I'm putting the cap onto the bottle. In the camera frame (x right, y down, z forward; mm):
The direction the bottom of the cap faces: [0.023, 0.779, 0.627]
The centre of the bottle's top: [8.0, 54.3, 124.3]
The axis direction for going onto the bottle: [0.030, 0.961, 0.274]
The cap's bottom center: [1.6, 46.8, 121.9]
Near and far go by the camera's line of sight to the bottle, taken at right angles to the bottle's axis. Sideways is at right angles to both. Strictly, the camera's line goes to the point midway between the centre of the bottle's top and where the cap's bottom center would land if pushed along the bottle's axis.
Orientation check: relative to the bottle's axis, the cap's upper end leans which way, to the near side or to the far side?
near side
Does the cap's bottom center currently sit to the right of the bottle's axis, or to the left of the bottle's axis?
left
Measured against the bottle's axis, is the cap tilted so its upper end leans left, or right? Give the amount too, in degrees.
right, 1°
